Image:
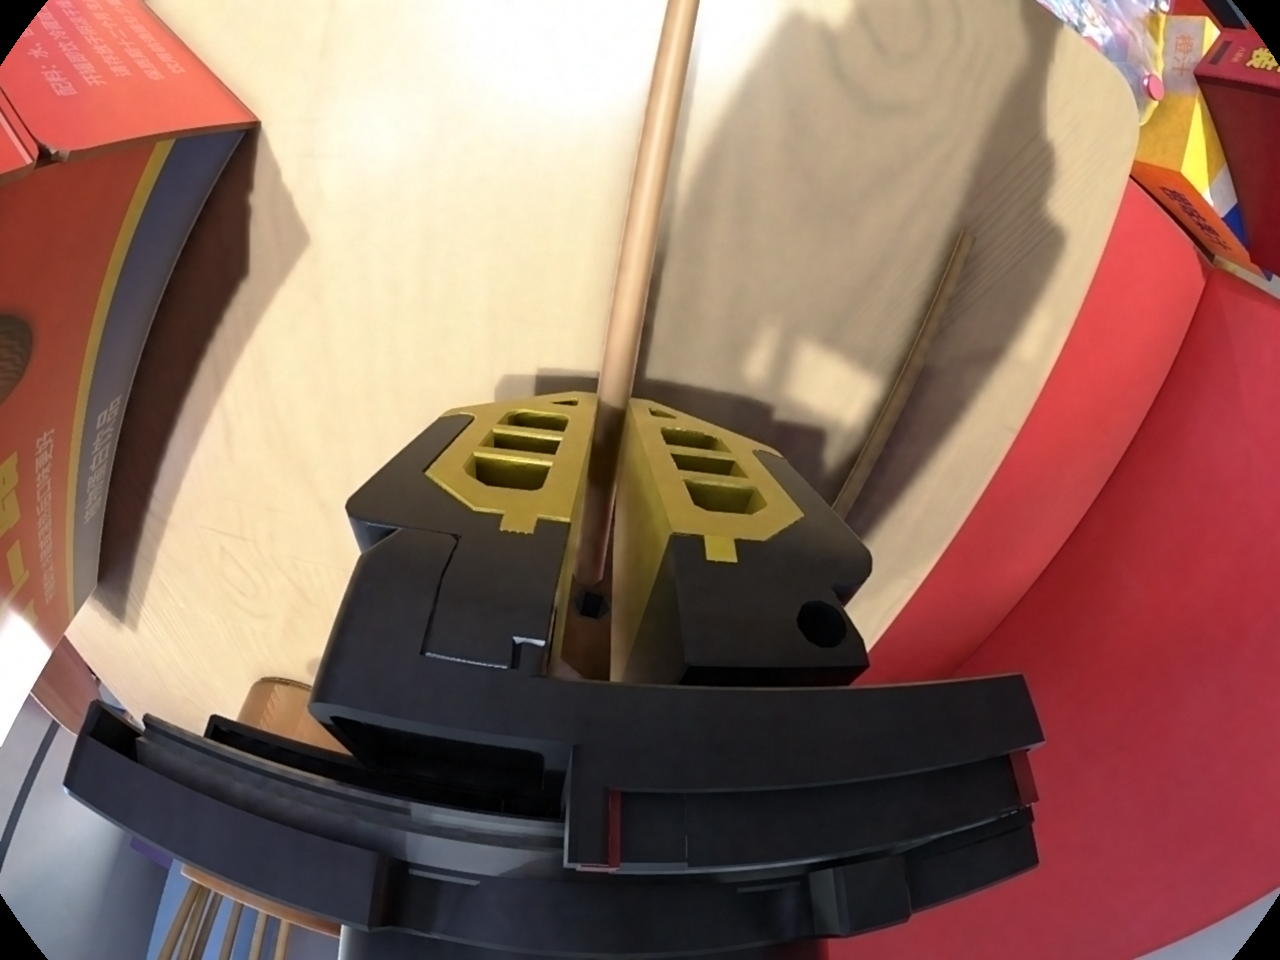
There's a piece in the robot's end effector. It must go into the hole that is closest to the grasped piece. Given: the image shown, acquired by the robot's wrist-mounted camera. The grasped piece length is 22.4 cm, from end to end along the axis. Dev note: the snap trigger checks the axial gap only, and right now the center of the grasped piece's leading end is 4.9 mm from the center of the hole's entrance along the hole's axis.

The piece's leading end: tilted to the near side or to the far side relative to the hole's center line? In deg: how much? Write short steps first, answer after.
If it were straight, the piece would be seen about 43° from end-on
It's seen about 48° from end-on
Its back end leans 48 - 43 = 5° to the far side, so its leading end points to the near side
So: Near side, 5°

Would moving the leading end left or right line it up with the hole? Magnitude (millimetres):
Right, 3.0 mm

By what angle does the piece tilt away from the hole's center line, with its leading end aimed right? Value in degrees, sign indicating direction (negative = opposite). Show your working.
Leading end at (587, 575)
50 mm back along its center line: (613, 397)
If it were straight, that would be at (628, 408)
The difference has a component of 17.3 px left
At about 4.85 px/mm, that's 17.3 / 4.85 = 3.6 mm
Its back end leans asin(3.6 / 50) = 4° that way, so its leading end points right
So: 4

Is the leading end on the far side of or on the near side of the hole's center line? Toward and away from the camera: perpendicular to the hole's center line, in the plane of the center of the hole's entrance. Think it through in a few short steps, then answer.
Leading end at (587, 575), hole at (592, 605)
Gap along the axis ≈ 4.9 mm
Pushed straight in, it lands at (584, 588)
Its miss has a component of 14.8 px to the far side
Scale that way ≈ 2.83 px/mm
Offset = 14.8 / 2.83 = 5.2 mm
So: Far side
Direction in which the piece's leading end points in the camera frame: [-0.16, 0.84, 0.51]
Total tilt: 6°
